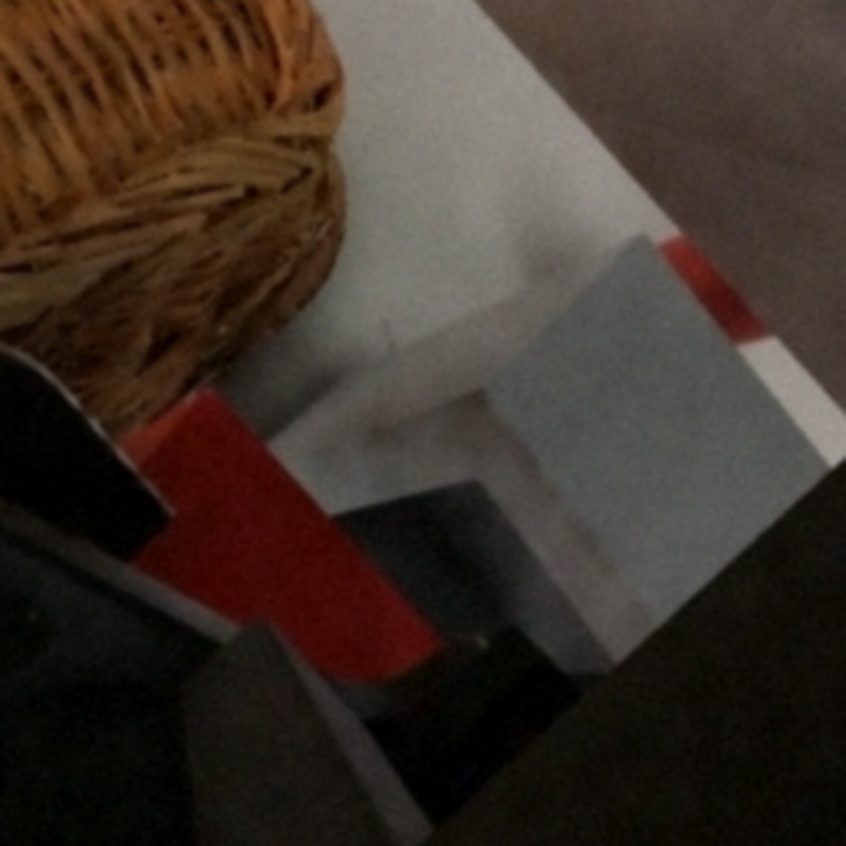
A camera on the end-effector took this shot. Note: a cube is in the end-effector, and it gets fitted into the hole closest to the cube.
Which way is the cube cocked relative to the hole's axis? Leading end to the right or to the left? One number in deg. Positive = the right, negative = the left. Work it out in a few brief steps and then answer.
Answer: Leading end at (234, 558)
10 mm back along its center line: (200, 608)
If it were straight, that would be at (187, 602)
The difference has a component of 14.4 px to the right
At about 7.11 px/mm, that's 14.4 / 7.11 = 2.0 mm
Its back end leans asin(2.0 / 10) = 12° that way, so its leading end points to the left
Final answer: -12
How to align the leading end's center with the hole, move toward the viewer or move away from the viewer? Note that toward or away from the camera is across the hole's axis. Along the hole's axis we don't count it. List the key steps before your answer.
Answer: Leading end at (234, 558), hole at (480, 630)
Gap along the axis ≈ 28.9 mm
Pushed straight in, it lands at (355, 447)
Its miss has a component of 38.7 px toward the viewer
Scale that way ≈ 3.01 px/mm
Offset = 38.7 / 3.01 = 12.9 mm
Final answer: Away
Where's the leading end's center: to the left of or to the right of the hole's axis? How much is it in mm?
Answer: 33.2 mm left
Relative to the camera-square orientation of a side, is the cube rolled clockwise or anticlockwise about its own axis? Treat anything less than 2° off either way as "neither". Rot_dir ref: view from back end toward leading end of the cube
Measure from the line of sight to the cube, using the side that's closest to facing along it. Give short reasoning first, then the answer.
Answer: Across its leading end, its midline runs from (124, 437) to (344, 680)
Square to the camera, that would run from (106, 459) to (372, 666)
So it's rolled about 18° clockwise
Final answer: Clockwise
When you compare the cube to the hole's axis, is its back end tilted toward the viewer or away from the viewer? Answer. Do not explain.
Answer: Toward
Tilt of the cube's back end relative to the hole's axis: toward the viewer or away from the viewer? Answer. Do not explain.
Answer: Toward
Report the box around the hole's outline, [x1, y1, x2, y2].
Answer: [313, 477, 699, 775]
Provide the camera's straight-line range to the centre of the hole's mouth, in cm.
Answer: 20.0 cm
